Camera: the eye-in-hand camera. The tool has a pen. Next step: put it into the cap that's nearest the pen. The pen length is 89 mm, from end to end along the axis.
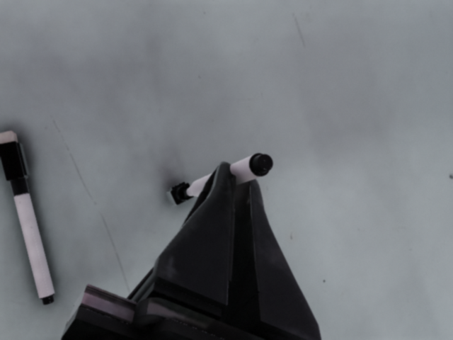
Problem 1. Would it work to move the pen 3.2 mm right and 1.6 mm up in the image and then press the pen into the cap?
Not yet. Tilt the pen's rear end 9° left and 4° down in the image, pivoting on its leading end. Then make that move, and slide it straight in.

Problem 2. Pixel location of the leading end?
[187, 193]

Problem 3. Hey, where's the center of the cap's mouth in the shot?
[185, 193]

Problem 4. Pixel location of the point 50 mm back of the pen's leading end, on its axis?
[223, 179]

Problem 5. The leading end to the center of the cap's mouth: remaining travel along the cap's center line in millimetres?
Unclear from nearly end-on: roughly 22 to 49 mm. A side view would help.

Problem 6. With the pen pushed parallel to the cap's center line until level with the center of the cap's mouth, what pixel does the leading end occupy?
[180, 195]
